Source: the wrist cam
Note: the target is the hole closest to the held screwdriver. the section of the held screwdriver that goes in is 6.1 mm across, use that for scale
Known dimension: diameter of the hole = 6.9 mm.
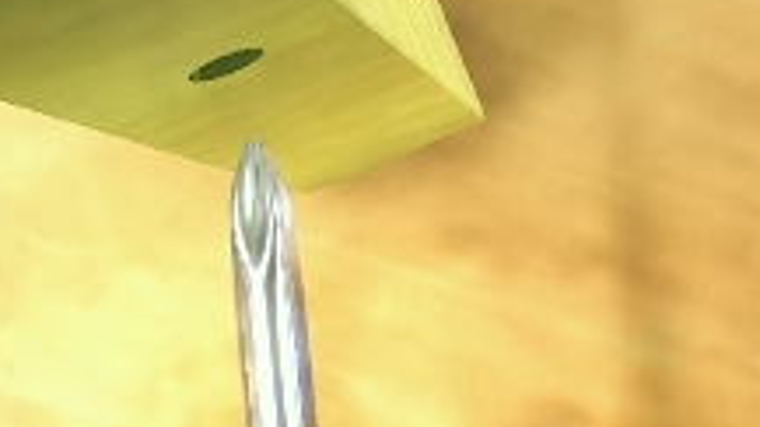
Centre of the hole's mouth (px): [226, 65]
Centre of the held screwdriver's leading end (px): [254, 141]
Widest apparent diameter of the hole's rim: 81 px
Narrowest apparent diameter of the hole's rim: 20 px
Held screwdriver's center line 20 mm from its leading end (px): [276, 370]
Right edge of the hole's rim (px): [264, 50]
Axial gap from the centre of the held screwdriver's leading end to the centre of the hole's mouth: 6.1 mm
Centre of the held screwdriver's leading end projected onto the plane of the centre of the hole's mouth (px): [229, 77]
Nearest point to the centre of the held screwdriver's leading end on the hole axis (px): [251, 131]

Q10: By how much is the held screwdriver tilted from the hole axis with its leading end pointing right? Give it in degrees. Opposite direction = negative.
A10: 15

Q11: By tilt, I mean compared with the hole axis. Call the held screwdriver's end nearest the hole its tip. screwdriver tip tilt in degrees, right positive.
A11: 15

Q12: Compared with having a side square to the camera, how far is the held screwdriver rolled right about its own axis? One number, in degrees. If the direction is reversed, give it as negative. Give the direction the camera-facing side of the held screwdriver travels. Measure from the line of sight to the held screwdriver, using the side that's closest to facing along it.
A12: -19

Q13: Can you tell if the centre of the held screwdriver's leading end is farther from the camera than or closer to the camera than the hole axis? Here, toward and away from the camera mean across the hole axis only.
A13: Farther

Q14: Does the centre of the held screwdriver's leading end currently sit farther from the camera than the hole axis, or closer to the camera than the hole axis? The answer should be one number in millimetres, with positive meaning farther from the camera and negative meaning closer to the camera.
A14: 4.5
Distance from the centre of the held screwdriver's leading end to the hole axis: 4.5 mm
